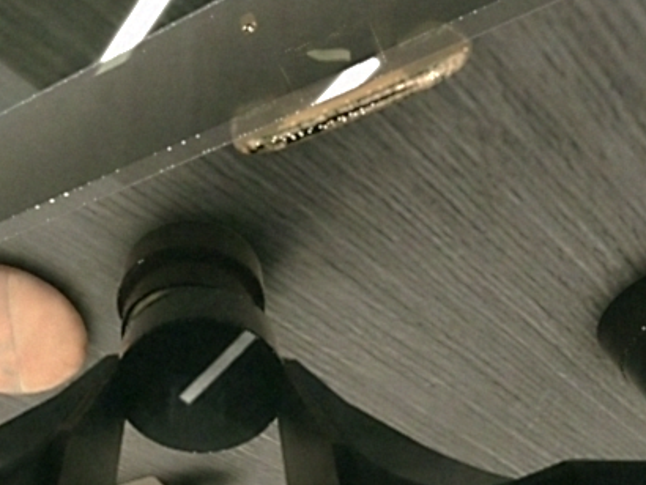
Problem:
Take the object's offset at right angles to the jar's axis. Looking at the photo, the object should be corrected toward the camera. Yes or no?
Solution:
Yes
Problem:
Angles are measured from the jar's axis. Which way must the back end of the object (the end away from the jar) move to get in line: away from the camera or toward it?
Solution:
Away from the camera
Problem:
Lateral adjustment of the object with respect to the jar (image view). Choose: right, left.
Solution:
Left
